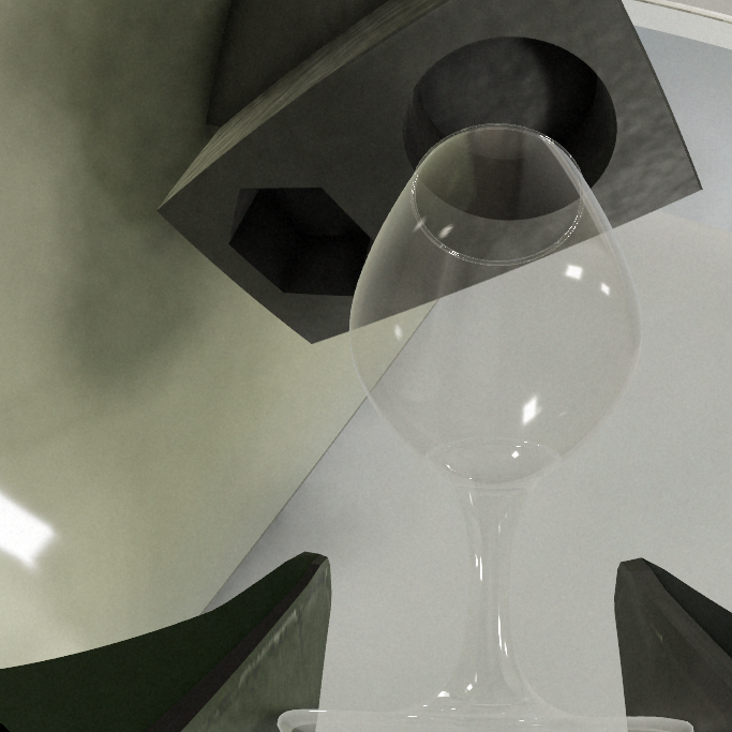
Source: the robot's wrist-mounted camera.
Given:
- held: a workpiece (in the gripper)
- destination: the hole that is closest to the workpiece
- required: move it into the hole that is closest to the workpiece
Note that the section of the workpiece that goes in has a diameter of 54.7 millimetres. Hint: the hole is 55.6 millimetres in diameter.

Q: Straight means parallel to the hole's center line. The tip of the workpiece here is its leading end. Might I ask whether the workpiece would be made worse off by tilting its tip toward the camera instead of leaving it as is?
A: No
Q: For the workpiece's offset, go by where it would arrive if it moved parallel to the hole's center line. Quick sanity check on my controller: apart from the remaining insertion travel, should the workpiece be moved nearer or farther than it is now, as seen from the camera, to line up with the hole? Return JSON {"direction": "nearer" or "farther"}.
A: {"direction": "nearer"}
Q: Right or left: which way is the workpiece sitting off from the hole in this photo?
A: left
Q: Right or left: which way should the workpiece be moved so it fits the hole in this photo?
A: right
